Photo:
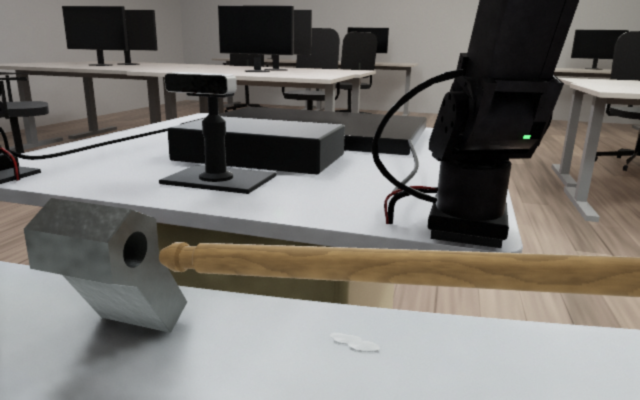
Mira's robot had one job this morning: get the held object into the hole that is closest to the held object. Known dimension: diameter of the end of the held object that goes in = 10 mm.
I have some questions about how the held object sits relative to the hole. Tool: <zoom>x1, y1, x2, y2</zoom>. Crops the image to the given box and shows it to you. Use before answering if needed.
<zoom>60, 140, 240, 320</zoom>
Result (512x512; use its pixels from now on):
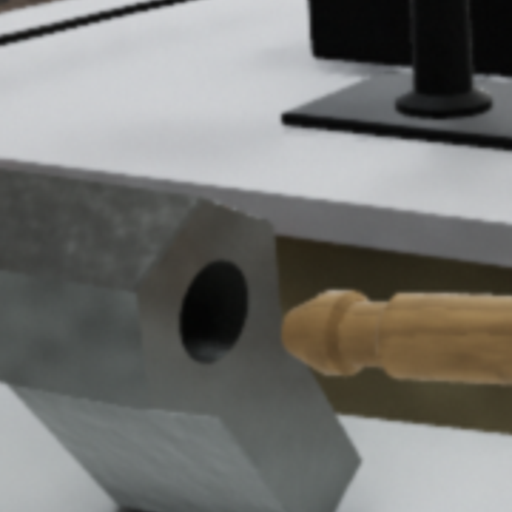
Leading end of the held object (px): (295, 330)
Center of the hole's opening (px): (215, 311)
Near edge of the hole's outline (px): (181, 305)
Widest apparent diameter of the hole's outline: 106 px
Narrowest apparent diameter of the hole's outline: 65 px
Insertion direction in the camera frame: [-0.95, -0.11, 0.29]
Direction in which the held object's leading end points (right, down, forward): [-0.95, 0.00, 0.32]
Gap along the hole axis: 11 mm
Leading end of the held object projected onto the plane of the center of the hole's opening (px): (218, 317)
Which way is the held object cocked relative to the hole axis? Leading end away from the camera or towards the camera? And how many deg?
Away, 3.1 deg
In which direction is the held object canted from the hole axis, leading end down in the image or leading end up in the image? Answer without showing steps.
Down
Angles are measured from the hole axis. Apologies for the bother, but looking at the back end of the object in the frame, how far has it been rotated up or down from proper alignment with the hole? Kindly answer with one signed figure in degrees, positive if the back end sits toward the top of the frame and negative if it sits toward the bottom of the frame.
+5.9°
